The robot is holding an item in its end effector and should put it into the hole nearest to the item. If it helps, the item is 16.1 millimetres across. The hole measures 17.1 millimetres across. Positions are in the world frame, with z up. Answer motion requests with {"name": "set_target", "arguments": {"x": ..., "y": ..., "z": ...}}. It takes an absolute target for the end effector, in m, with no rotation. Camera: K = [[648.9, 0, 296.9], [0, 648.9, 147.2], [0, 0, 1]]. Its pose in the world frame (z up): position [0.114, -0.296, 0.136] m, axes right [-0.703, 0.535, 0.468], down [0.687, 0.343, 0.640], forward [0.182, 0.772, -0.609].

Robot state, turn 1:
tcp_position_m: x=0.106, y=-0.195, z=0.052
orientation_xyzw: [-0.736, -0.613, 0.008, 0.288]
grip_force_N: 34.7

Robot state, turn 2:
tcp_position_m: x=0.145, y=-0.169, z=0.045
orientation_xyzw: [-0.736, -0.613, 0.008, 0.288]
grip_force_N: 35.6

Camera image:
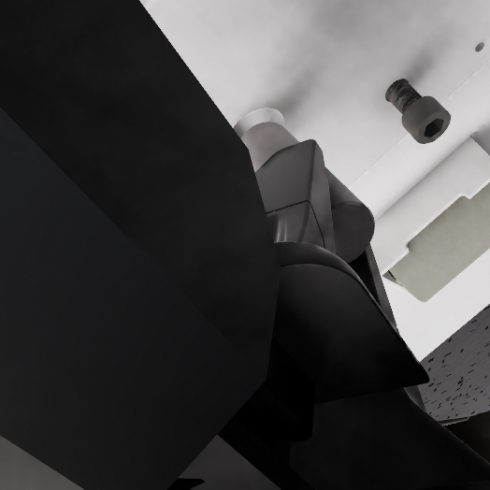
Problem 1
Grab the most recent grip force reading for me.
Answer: 35.6 N

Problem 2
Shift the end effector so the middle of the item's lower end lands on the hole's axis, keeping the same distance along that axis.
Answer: {"name": "set_target", "arguments": {"x": 0.144, "y": -0.167, "z": 0.045}}
